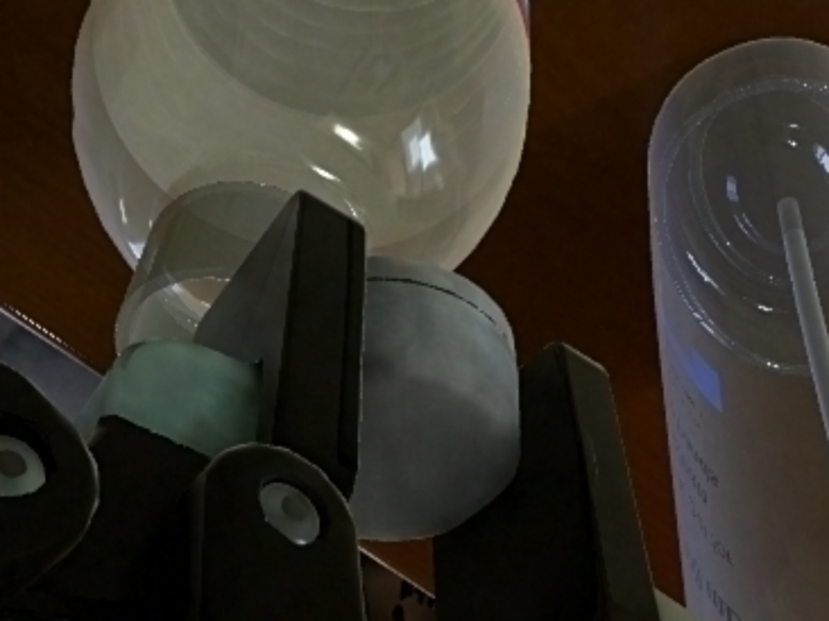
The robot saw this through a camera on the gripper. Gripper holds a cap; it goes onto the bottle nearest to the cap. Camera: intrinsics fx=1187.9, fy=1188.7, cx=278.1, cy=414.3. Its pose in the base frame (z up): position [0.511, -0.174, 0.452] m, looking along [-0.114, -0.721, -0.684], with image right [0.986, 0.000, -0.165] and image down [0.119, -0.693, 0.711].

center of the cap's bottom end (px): [385, 354]
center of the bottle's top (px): [227, 358]
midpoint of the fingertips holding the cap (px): [404, 338]
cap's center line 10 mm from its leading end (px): [382, 423]
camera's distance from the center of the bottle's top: 13.3 cm
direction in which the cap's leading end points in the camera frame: [0.09, -0.72, 0.69]
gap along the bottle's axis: 3.2 mm
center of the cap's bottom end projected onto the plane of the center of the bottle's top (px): [388, 333]

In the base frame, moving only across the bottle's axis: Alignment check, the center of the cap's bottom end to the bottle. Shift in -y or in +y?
-y

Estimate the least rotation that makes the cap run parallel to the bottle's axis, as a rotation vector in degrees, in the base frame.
[0, -4, 0]

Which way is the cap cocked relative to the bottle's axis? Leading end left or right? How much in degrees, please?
left, 4°

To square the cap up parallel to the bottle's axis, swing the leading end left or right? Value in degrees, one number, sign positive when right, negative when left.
4

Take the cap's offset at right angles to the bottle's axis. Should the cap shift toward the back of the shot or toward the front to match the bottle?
Toward the back

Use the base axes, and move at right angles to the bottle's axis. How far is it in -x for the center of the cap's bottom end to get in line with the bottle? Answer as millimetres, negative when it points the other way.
17.6

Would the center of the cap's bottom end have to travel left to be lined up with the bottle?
yes

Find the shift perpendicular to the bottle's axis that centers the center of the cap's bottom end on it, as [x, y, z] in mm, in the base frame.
[-17.6, -6.5, 0.0]

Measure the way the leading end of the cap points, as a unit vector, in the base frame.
[-0.07, 0.00, -1.00]
